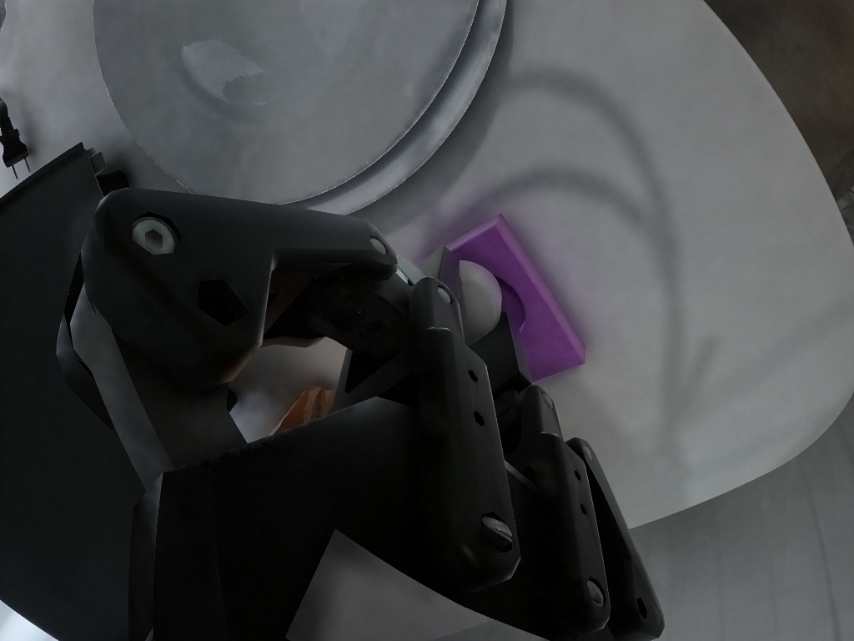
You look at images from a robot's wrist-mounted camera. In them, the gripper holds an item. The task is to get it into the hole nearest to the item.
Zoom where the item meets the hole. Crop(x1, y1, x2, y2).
crop(320, 130, 560, 370)
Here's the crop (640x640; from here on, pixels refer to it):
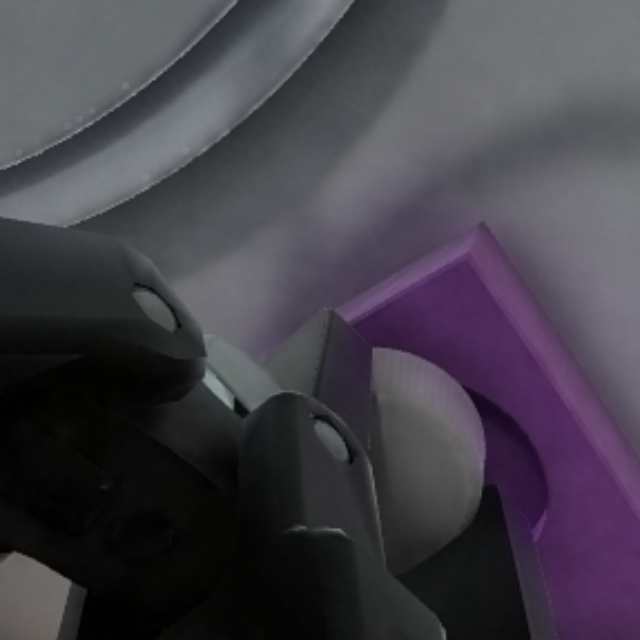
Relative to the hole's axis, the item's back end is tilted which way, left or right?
Right
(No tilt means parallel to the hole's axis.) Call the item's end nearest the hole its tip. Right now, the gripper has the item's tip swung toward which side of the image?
Left
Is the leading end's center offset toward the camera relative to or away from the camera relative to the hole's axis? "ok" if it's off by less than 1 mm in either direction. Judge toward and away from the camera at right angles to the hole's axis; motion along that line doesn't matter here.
Toward
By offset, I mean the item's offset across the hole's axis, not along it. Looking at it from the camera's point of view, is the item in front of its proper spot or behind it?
front
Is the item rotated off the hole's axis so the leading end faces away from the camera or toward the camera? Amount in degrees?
4.5 degrees away
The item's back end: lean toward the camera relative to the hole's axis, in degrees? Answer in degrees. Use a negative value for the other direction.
4.5
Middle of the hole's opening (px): (422, 488)
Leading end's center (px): (372, 447)
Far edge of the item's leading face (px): (336, 533)
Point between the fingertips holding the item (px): (368, 463)
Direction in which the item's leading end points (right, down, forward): [0.11, -0.56, 0.82]
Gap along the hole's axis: 4.8 mm
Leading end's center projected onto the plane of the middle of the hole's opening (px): (381, 429)
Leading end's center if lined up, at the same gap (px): (414, 507)
